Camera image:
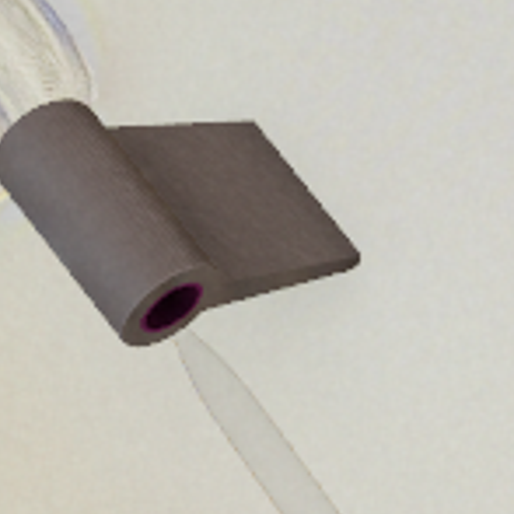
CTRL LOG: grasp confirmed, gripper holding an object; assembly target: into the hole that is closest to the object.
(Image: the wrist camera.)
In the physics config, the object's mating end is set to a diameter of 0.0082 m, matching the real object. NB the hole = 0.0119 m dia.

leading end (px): [180, 332]
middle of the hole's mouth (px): [172, 307]
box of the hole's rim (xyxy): [145, 285, 198, 329]
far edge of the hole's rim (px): [180, 318]
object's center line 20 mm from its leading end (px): [235, 410]
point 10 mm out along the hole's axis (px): [204, 349]
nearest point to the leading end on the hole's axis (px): [180, 318]
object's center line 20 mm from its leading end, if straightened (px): [243, 414]
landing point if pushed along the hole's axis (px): [172, 322]
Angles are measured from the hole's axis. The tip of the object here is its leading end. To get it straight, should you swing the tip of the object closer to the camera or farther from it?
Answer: closer
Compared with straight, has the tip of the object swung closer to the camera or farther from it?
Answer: farther
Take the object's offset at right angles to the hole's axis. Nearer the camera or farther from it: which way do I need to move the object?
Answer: Nearer the camera.
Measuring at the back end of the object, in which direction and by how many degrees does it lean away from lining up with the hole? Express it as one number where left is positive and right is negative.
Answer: +2°
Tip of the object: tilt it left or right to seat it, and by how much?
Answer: Left by 2°
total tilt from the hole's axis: 11°
